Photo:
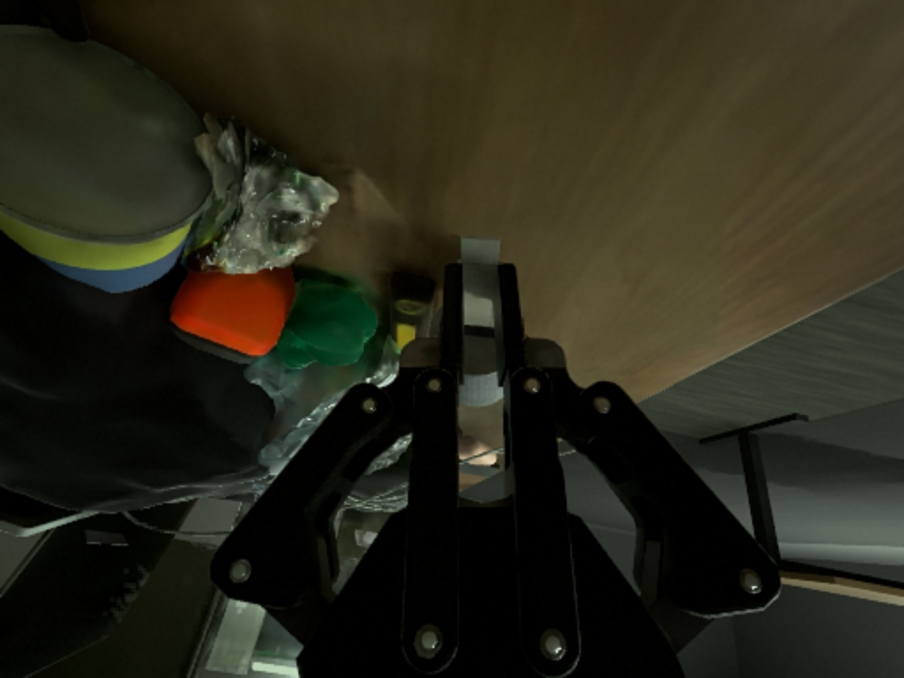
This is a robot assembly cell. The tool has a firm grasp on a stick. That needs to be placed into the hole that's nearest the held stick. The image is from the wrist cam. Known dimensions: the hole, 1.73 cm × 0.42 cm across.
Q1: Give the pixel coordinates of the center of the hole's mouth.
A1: (476, 331)
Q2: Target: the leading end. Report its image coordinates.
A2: (476, 323)
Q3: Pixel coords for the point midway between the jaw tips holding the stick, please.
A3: (478, 278)
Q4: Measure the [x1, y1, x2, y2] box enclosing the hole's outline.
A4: [456, 325, 496, 338]
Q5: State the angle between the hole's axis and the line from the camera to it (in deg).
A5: 29
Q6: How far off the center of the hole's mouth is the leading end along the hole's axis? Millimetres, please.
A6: 3.7 mm
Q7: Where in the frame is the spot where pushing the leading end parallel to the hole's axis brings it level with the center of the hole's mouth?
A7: (476, 328)
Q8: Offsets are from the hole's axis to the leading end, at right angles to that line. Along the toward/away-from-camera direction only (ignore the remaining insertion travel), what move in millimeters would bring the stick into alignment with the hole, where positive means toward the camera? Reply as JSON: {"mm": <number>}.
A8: {"mm": 1.9}
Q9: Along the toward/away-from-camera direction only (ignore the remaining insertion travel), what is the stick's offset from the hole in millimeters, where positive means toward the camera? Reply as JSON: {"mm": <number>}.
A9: {"mm": -1.9}
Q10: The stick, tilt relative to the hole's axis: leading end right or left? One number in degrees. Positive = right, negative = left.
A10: -1
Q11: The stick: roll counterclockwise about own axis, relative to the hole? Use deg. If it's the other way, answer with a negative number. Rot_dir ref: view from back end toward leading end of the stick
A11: 3
